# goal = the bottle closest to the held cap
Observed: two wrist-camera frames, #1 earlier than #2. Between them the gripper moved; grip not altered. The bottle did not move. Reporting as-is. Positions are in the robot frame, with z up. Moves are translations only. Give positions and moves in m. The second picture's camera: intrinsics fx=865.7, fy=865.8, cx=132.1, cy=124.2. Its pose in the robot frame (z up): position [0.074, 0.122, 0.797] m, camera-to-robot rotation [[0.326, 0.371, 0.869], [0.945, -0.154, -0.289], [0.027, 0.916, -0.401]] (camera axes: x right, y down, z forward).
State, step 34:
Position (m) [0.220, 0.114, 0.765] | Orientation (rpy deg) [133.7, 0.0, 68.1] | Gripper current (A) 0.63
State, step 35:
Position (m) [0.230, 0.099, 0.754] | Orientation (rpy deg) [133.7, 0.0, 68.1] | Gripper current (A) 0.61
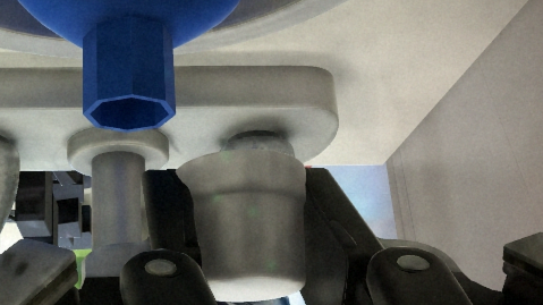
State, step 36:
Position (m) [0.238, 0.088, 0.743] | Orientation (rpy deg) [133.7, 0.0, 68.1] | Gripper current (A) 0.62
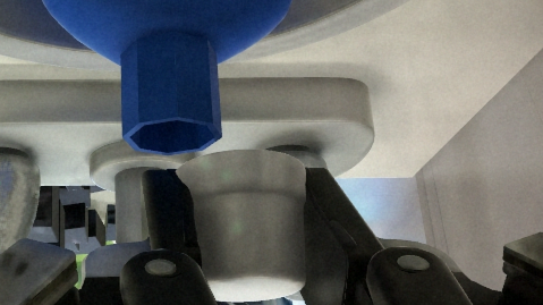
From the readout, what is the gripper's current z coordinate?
0.743 m

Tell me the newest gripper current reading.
0.62 A

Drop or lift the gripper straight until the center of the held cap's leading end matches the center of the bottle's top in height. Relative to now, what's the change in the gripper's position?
[0.000, 0.000, -0.009]
